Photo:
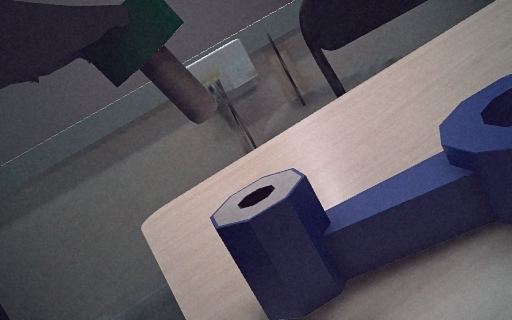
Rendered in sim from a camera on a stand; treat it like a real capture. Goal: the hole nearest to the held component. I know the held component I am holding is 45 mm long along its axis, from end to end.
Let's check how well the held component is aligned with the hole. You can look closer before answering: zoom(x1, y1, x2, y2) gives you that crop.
zoom(30, 0, 310, 280)
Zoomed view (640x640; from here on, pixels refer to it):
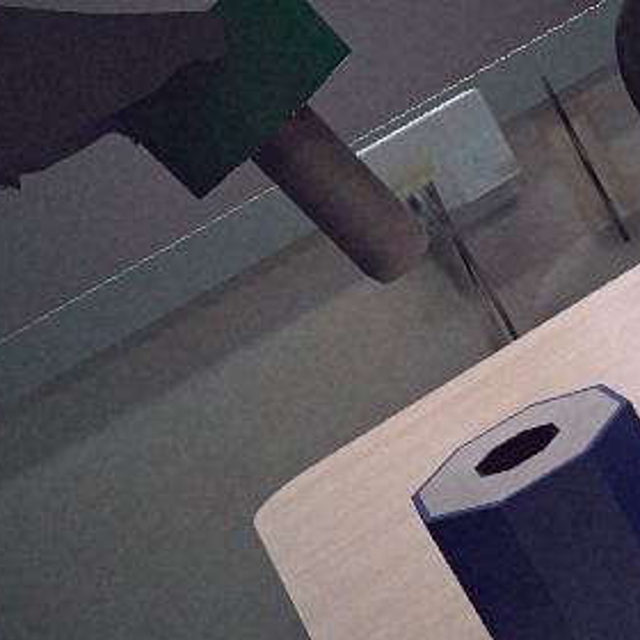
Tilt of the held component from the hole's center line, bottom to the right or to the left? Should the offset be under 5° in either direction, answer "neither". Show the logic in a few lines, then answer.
Bottom at (407, 262)
30 mm back along its center line: (263, 115)
If it were straight, that would be at (306, 83)
The difference has a component of 53.1 px to the left
At about 6.94 px/mm, that's 53.1 / 6.94 = 7.7 mm
Its top leans asin(7.7 / 30) = 15° that way, so its bottom points to the right
So: right
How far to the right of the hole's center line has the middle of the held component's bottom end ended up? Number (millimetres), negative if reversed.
-0.6
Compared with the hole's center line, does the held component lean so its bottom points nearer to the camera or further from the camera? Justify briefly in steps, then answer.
If it were straight, the held component would be seen about 82° from end-on
It's seen about 79° from end-on
Its top leans 82 - 79 = 3° nearer to the camera, so its bottom points further from the camera
So: further
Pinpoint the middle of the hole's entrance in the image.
(516, 449)
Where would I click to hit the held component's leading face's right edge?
(432, 238)
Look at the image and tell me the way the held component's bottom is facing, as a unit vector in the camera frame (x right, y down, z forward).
[0.66, 0.68, 0.31]
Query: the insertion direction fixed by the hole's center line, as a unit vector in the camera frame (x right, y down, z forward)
[0.47, 0.85, 0.24]
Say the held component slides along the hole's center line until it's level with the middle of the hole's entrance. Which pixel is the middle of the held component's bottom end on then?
(510, 445)
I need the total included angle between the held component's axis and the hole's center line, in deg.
15
